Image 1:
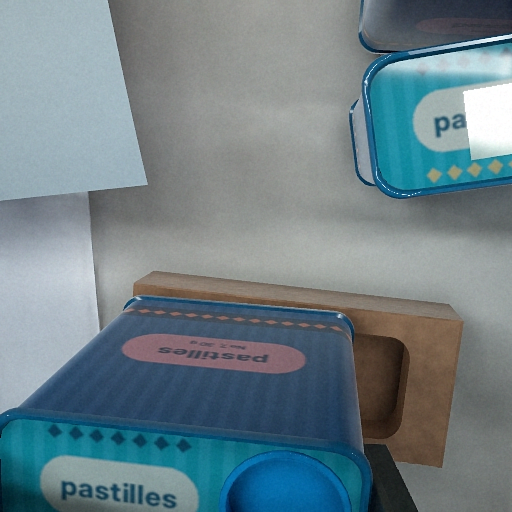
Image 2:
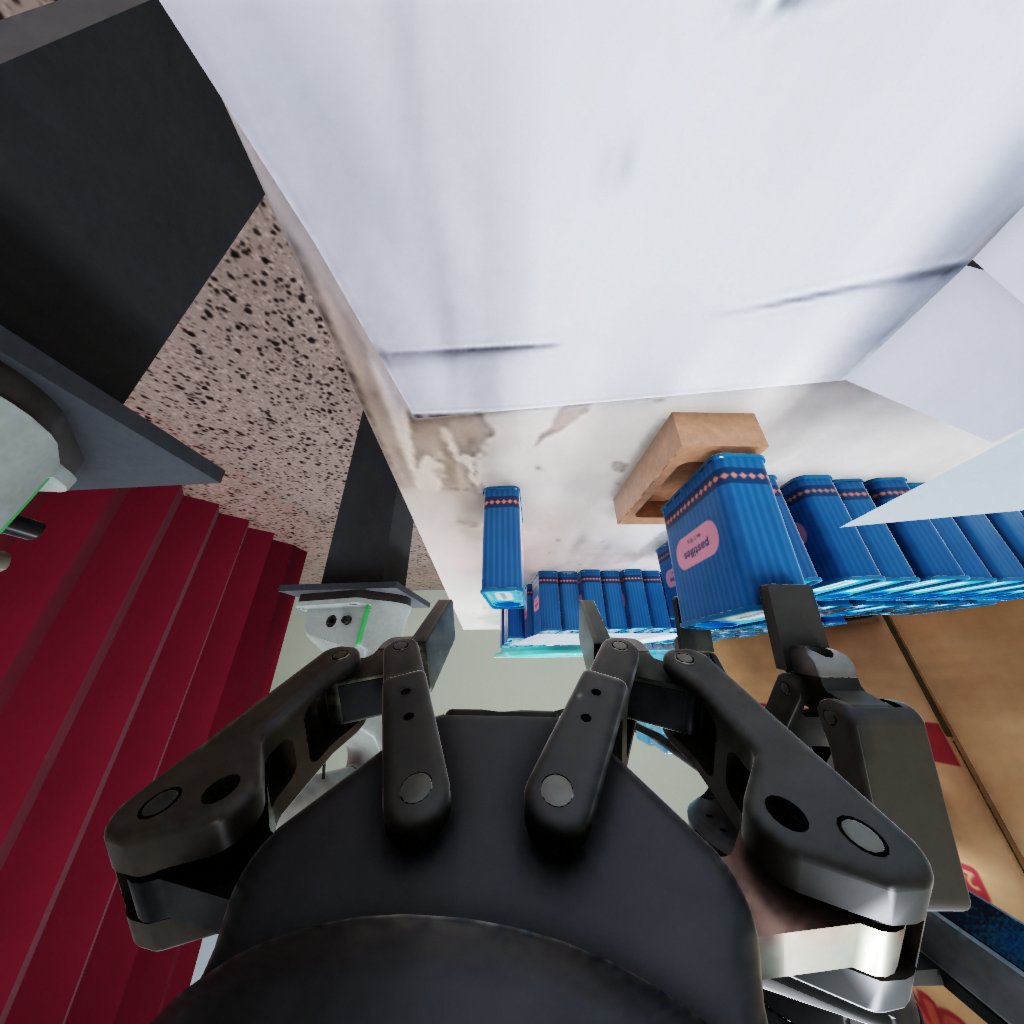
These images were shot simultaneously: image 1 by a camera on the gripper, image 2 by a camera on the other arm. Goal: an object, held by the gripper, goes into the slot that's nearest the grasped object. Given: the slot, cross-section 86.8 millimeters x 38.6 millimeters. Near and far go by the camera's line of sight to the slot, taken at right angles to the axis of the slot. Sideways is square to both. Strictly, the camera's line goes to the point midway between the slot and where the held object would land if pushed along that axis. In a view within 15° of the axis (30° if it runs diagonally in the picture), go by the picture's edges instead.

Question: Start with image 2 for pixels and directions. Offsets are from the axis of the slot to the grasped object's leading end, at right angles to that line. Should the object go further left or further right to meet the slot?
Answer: left

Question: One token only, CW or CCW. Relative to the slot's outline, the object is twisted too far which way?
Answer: CCW

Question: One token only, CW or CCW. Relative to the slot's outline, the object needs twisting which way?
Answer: CW

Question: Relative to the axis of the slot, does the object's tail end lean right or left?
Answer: left

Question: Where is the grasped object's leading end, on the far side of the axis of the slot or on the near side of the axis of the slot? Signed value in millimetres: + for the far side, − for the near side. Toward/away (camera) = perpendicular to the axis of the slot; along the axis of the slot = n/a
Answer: -9.5

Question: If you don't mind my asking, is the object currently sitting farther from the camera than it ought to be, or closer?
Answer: closer
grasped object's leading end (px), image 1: (235, 347)
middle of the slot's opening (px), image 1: (285, 376)
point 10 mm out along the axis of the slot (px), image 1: (283, 385)
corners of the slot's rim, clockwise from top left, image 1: (172, 311), (412, 339), (398, 442), (165, 410)
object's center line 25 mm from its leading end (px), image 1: (224, 375)
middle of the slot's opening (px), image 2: (677, 493)
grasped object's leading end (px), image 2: (705, 487)
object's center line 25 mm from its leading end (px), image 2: (712, 518)
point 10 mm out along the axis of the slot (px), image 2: (680, 505)
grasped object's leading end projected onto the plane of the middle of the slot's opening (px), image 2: (703, 481)
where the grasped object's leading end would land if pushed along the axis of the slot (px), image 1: (237, 344)
